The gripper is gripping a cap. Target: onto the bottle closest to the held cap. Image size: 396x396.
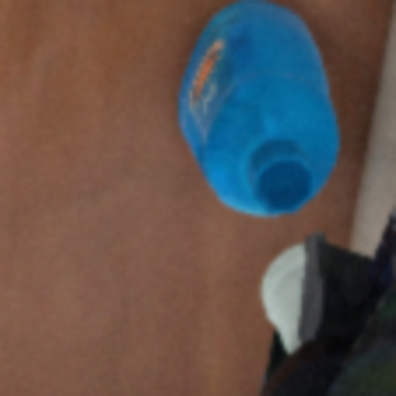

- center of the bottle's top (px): [285, 184]
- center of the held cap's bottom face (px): [307, 280]
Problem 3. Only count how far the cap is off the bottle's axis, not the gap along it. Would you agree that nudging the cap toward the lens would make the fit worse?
No
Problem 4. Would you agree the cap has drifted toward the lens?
No
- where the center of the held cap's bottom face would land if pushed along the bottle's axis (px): [289, 224]
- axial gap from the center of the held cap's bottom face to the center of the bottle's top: 0.031 m
